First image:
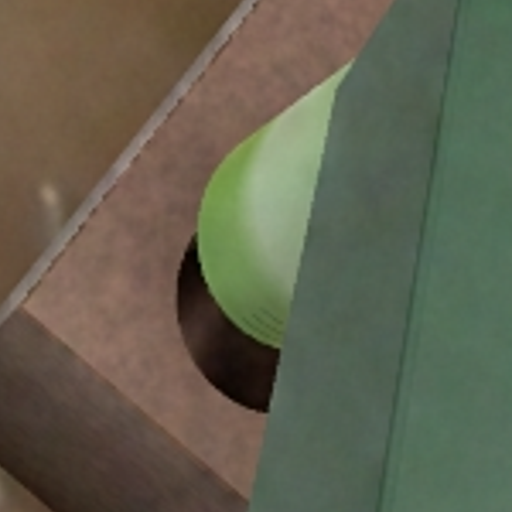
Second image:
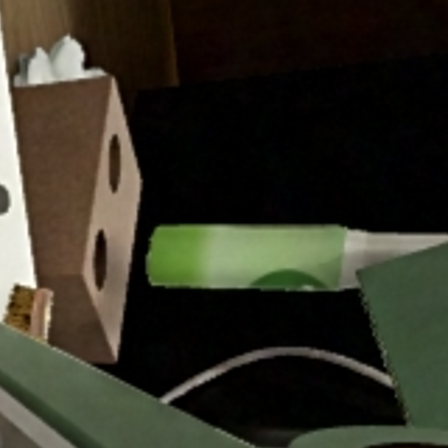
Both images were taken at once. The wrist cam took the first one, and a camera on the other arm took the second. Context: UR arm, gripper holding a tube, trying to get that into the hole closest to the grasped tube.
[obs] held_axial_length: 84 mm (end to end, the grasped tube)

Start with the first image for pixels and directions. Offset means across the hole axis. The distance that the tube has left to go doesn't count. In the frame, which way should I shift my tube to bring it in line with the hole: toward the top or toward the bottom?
bottom
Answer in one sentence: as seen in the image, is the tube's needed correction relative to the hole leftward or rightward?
Its needed correction is rightward.
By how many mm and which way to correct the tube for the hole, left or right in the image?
4.3 mm right
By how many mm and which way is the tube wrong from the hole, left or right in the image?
4.3 mm left
